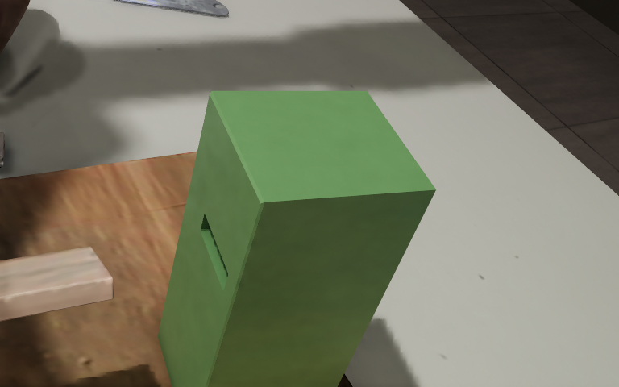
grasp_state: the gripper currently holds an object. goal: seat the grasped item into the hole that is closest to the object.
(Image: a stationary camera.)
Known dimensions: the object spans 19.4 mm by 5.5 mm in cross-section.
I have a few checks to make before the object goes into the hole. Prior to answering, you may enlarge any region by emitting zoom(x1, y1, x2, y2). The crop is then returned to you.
zoom(0, 80, 290, 370)
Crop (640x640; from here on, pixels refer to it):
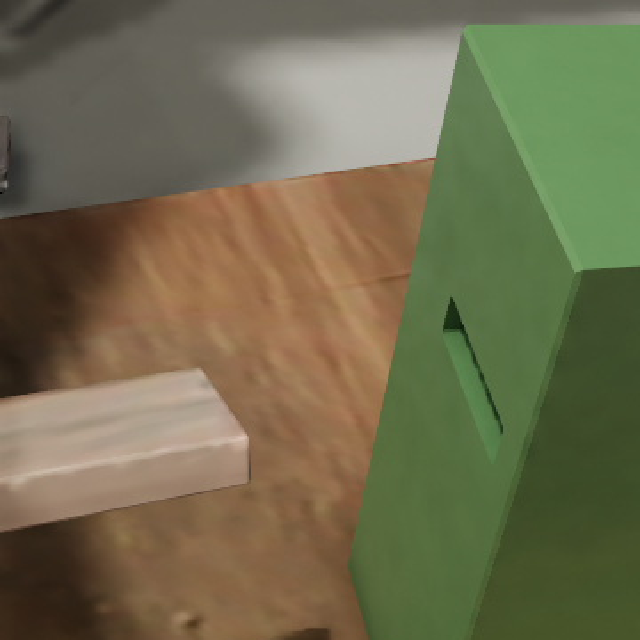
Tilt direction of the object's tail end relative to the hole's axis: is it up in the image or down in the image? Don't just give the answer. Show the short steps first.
Leading end at (226,422)
10 mm back along its center line: (126,440)
If it were straight, that would be at (124,433)
The difference has a component of 6.9 px down in the image
At about 9.96 px/mm, that's 6.9 / 9.96 = 0.7 mm
Its tail end leans asin(0.7 / 10) = 4° that way, so its leading end points up in the image
Final answer: Down
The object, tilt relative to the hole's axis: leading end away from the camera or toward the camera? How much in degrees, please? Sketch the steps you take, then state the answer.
If it were straight, the object would be seen about 80° from end-on
It's seen about 78° from end-on
Its tail end leans 80 - 78 = 2° toward the camera, so its leading end points away from the camera
Final answer: Away, 2 deg
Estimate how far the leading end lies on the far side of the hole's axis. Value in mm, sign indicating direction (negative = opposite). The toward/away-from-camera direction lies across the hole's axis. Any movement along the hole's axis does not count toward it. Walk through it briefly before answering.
Leading end at (226,422), hole at (471,378)
Gap along the axis ≈ 26.1 mm
Pushed straight in, it lands at (466,397)
Its miss has a component of 6.8 px away from the camera
Scale that way ≈ 2.9 px/mm
Offset = 6.8 / 2.9 = 2.3 mm
Final answer: 2.3
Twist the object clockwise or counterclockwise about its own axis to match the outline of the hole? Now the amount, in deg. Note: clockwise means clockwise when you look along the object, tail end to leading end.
Clockwise, 25 deg
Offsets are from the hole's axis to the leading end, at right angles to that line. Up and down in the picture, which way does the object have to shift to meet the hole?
Up
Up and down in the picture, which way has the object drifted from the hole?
Down
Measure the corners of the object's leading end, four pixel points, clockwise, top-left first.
(201,364), (250,435), (252,485), (204,411)
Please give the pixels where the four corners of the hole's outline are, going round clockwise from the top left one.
(451,293), (503,428), (492,467), (441,333)
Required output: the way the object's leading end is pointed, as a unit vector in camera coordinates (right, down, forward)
[0.87, -0.13, 0.48]
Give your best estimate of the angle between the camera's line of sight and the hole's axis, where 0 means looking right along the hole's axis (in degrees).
71 deg
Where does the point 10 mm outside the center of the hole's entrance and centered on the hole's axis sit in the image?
(382,387)
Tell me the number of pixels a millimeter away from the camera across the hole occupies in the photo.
2.9
